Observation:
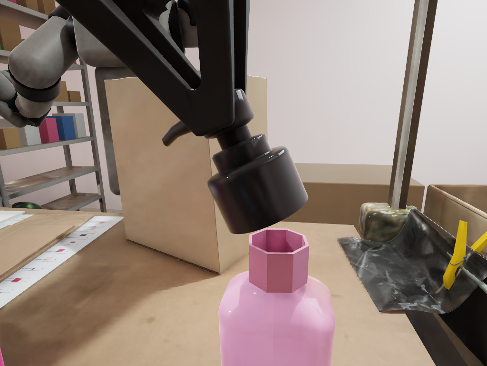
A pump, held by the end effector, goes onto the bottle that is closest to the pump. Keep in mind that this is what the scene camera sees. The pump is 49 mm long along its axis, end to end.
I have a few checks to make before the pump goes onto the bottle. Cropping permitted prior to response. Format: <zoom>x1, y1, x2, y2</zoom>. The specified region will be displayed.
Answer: <zoom>130, 30, 420, 320</zoom>
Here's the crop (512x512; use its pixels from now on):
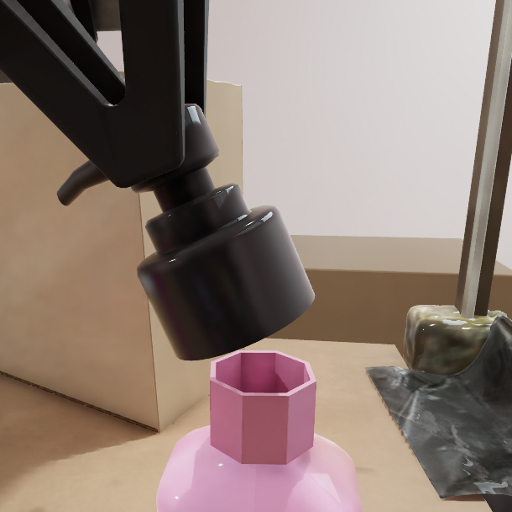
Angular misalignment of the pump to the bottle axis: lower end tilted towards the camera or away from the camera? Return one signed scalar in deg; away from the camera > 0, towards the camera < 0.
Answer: -2.3
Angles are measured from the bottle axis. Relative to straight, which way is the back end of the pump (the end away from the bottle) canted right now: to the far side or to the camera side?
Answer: Far side
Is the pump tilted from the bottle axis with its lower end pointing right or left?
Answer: Right
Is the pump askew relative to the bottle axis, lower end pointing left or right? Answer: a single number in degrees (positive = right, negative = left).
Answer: 24.0
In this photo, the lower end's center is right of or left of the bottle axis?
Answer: Left
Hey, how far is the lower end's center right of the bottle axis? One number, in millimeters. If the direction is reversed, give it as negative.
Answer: -4.7
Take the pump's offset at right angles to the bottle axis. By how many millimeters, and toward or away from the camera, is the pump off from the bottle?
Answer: 15.5 mm toward the camera.
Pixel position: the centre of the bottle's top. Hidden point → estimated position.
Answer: (261, 370)
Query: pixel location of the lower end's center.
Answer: (243, 321)
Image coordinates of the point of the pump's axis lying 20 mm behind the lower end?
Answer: (208, 243)
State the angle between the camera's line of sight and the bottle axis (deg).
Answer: 64.5
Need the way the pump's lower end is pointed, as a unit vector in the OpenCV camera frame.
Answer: [0.41, 0.90, 0.15]
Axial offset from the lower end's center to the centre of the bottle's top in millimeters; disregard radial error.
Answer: 19.8 mm
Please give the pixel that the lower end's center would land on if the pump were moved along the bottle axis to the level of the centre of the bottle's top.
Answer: (242, 398)
